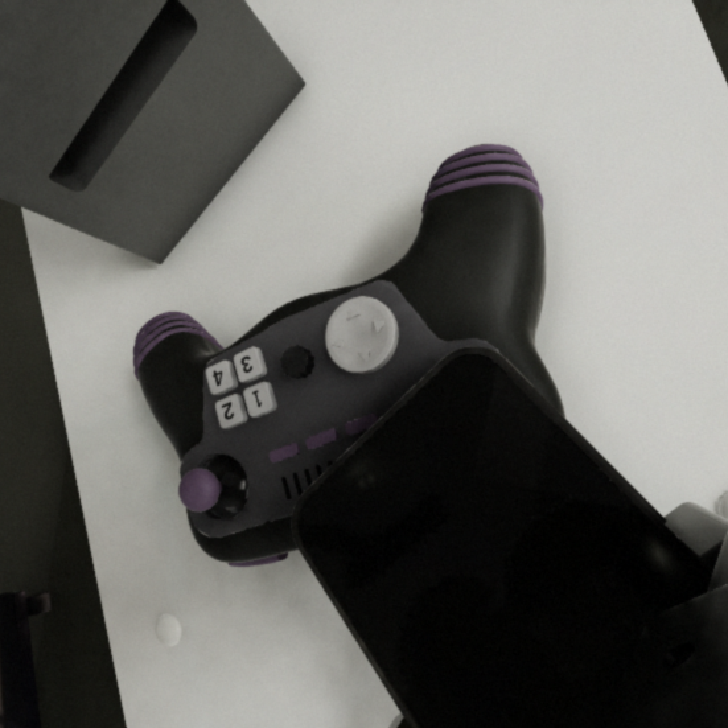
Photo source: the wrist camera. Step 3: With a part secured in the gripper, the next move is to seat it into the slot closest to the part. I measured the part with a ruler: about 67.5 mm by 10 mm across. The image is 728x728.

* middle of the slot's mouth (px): [122, 103]
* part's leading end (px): [376, 429]
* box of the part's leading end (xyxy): [288, 341, 467, 504]
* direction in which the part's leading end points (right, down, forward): [-0.58, -0.73, 0.36]
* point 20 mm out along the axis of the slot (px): [152, 141]
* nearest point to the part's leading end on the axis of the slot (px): [379, 430]
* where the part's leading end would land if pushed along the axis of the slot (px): [114, 96]
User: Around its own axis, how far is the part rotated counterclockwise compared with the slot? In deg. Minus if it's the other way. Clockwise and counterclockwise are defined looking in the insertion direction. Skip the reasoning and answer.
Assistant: -1
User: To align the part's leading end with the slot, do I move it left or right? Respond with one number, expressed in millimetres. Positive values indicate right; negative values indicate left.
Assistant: 0.6
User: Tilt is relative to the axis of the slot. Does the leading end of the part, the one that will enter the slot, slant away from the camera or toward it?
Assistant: away
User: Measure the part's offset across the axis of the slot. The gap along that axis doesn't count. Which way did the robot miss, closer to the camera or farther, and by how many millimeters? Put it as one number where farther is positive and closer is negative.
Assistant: -3.0 mm
